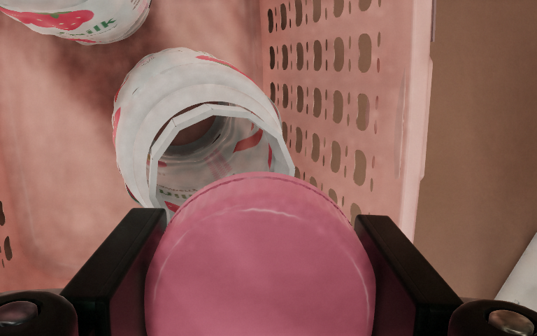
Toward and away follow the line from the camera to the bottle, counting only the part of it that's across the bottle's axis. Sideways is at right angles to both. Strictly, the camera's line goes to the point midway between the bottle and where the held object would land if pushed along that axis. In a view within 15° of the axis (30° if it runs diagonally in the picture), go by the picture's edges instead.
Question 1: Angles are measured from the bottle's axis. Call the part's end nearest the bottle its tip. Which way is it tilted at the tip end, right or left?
right
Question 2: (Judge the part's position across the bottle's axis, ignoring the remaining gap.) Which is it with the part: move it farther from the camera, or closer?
Move it closer to the camera, 13 mm.
